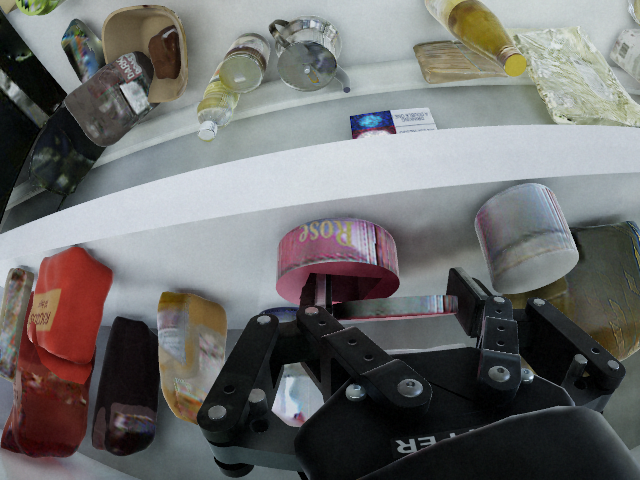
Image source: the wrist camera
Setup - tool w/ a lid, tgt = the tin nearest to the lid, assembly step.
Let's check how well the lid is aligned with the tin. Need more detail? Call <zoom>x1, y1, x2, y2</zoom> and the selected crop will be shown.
<zoom>250, 110, 600, 460</zoom>
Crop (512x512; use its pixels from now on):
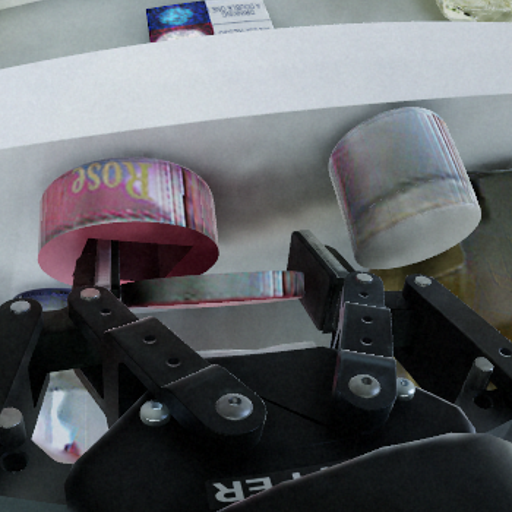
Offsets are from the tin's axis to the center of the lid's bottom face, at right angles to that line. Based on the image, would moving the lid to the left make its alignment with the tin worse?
No
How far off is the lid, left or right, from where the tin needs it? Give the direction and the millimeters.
29.4 mm right
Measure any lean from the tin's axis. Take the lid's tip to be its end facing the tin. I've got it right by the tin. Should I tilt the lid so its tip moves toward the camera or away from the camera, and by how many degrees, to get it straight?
Tip away from the camera, 15°
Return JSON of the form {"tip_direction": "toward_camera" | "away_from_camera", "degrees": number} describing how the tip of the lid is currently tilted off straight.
{"tip_direction": "toward_camera", "degrees": 15}
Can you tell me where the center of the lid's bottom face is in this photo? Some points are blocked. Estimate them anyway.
(211, 282)
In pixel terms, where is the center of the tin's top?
(128, 263)
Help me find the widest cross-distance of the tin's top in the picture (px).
183
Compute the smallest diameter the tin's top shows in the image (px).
70
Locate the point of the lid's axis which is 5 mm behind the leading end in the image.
(212, 295)
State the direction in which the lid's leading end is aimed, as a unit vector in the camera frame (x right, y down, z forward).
[-0.01, -0.96, 0.28]
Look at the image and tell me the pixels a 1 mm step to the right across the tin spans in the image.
2.8
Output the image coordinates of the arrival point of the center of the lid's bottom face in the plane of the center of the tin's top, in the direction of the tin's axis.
(209, 258)
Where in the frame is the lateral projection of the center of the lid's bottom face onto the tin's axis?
(129, 286)
